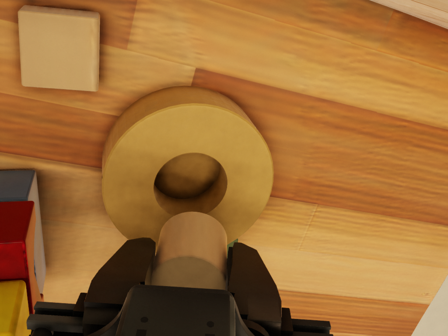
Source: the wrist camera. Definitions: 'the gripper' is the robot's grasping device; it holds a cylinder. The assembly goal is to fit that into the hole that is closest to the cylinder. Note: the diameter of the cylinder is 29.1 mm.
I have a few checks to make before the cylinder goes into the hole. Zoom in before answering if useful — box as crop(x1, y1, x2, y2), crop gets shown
crop(80, 106, 310, 336)
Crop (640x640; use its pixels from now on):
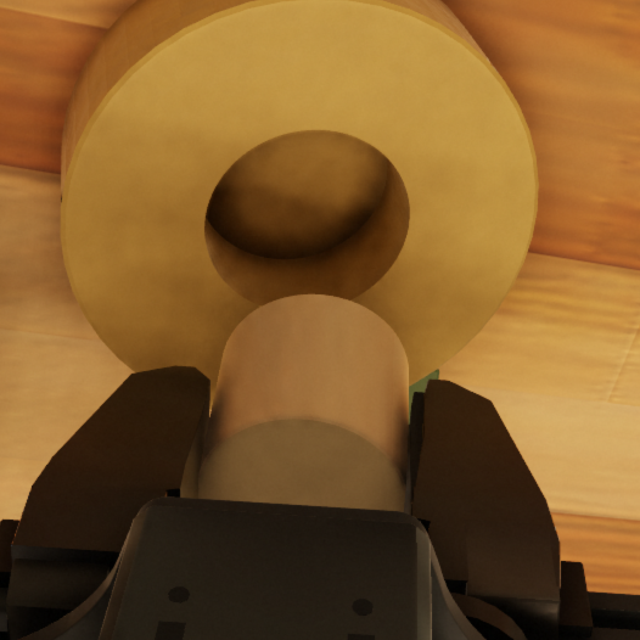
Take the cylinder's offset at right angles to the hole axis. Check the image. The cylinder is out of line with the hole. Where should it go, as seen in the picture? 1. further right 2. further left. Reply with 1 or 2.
1
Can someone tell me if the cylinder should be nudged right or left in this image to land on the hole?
It should be nudged right.
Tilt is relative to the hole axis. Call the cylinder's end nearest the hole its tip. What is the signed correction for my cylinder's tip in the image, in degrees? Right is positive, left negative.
-13°
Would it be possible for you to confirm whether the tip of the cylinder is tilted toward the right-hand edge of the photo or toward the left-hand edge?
It is tilted toward the right-hand edge.
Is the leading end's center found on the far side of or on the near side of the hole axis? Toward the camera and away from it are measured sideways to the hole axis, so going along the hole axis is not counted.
Far side
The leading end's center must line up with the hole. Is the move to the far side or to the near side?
Near side
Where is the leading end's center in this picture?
(315,369)
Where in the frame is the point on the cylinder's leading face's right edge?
(406,354)
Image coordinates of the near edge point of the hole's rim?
(282,134)
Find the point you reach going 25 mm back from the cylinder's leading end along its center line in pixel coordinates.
(303,480)
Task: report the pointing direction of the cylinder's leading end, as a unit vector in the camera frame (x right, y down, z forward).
[0.01, -0.49, 0.87]
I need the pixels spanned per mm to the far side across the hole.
5.4
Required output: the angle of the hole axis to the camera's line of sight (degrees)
30°
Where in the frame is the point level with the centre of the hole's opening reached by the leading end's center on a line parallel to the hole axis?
(300,313)
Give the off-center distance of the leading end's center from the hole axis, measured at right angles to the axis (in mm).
17.0 mm
